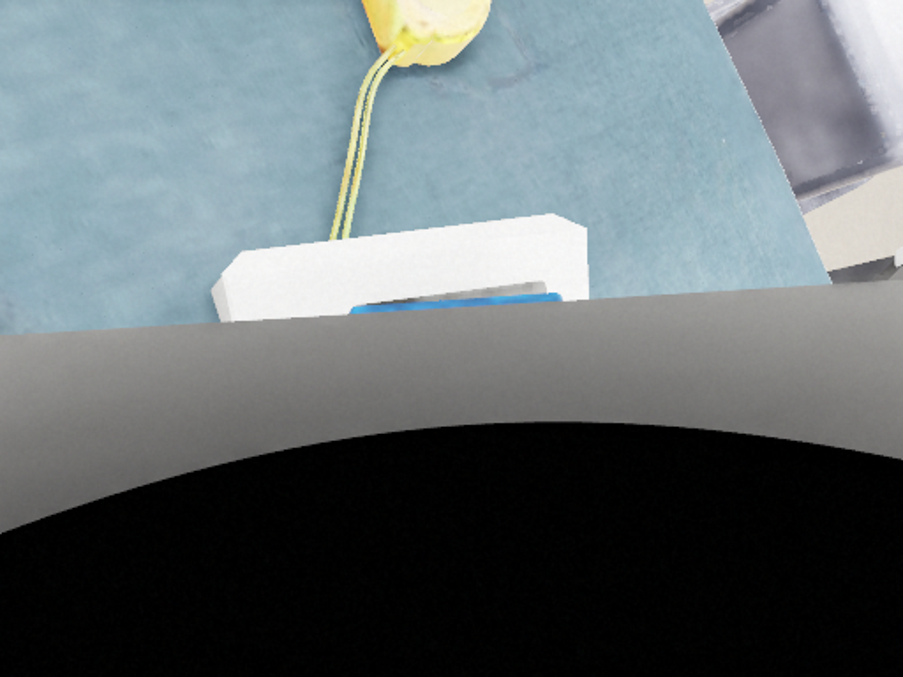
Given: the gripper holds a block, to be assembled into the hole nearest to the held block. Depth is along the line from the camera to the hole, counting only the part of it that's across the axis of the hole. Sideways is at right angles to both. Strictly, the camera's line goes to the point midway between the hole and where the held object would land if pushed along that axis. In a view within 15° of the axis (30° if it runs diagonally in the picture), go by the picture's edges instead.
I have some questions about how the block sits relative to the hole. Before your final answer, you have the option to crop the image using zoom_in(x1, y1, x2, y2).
zoom_in(300, 170, 650, 520)
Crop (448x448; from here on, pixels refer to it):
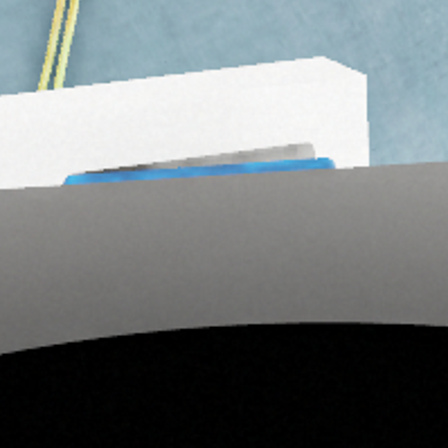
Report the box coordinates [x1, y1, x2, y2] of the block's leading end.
[61, 156, 335, 386]
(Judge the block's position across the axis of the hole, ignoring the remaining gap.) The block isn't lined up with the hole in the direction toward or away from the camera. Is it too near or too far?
Too near
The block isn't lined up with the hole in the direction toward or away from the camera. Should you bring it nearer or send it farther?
Farther
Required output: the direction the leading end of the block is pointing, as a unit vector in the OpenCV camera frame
[0.00, -0.49, 0.87]
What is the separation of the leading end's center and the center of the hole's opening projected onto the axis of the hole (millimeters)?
12.4
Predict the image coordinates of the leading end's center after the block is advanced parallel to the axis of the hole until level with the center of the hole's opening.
[200, 262]
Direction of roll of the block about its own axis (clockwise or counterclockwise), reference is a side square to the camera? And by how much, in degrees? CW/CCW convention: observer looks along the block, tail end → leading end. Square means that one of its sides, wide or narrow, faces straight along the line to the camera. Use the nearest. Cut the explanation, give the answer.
3.3° counterclockwise
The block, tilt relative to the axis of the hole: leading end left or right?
right
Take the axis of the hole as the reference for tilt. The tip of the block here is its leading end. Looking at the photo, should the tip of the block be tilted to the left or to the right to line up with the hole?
To the left.
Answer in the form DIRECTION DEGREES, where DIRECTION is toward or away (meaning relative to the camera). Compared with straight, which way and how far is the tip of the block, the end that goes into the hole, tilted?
toward 7.8
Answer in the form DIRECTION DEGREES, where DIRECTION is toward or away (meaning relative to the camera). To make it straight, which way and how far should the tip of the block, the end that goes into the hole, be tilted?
away 7.8
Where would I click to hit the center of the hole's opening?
[203, 274]
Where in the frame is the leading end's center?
[207, 280]
